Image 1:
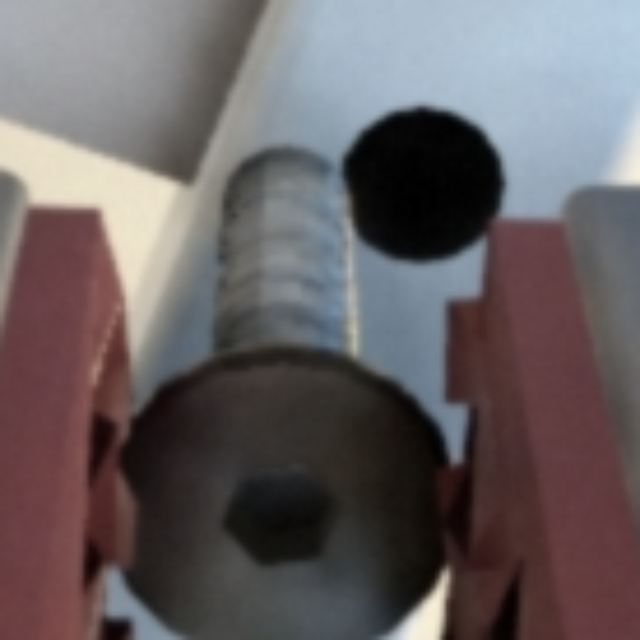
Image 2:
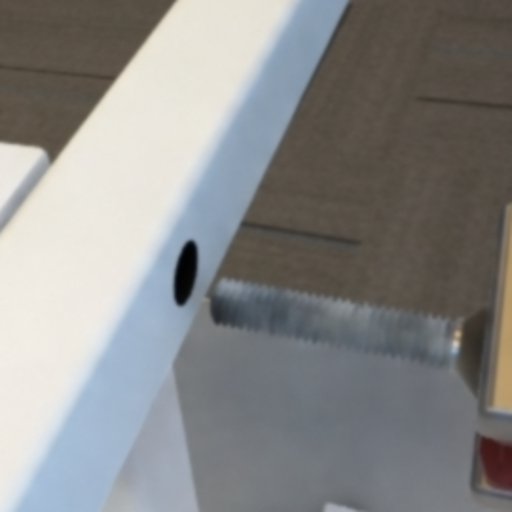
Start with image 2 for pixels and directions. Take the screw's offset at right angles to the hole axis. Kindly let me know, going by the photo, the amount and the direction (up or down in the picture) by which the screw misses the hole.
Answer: Down, 2 mm

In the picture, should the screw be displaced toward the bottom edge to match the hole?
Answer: No

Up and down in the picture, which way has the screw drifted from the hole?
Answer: Down

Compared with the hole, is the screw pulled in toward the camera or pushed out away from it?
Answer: Pushed out

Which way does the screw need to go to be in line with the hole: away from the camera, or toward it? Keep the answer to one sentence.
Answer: It needs to go toward the camera.
